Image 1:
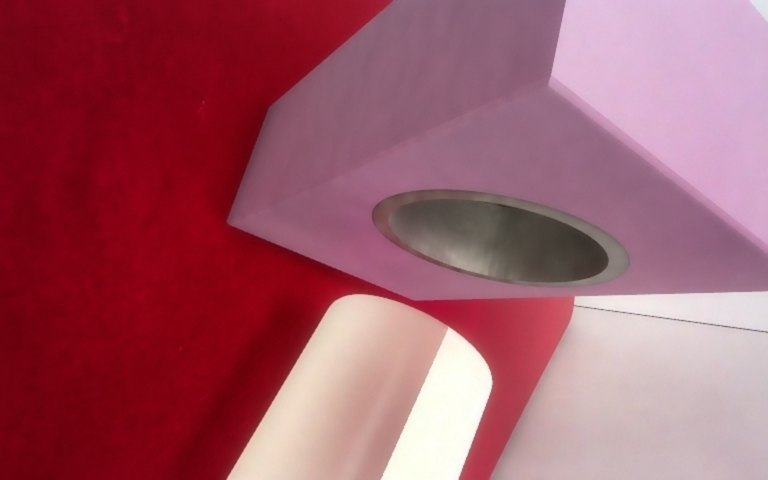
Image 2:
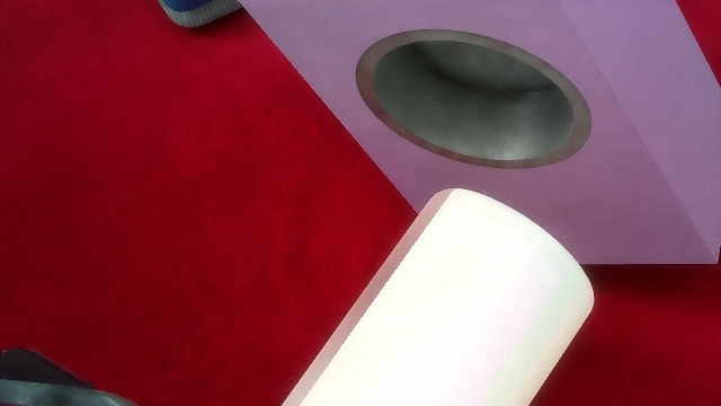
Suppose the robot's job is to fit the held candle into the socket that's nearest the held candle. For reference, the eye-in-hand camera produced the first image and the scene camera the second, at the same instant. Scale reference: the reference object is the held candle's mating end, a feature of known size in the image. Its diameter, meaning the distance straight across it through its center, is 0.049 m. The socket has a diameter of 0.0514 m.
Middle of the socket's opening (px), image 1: (493, 246)
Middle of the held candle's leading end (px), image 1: (409, 346)
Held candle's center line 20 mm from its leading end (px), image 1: (377, 413)
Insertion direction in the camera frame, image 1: [0.26, -0.92, 0.29]
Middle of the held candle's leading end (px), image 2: (513, 250)
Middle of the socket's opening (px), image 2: (472, 103)
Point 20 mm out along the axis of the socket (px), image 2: (452, 171)
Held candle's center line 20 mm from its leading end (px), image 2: (470, 311)
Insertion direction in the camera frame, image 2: [0.27, -0.85, 0.45]
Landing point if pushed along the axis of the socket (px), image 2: (534, 167)
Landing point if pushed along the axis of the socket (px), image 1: (430, 262)
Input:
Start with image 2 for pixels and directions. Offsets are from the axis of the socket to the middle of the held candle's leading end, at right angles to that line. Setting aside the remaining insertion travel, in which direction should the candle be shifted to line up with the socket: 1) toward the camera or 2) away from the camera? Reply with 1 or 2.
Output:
1
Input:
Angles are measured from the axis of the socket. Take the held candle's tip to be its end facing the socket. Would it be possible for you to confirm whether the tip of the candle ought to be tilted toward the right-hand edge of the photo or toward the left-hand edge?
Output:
It ought to be tilted toward the left-hand edge.
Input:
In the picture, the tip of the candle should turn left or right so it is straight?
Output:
left
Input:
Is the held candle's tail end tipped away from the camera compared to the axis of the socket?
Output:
Yes
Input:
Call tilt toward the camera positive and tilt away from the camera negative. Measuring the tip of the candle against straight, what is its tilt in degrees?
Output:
+4.4°
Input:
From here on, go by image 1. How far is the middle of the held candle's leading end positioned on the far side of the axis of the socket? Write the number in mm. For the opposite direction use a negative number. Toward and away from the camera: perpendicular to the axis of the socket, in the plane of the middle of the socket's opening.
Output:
26
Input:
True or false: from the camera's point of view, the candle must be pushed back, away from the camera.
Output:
False
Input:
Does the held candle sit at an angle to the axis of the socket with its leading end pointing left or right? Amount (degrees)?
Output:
10.3° right
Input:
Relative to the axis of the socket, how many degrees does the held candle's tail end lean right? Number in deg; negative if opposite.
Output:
-10.3
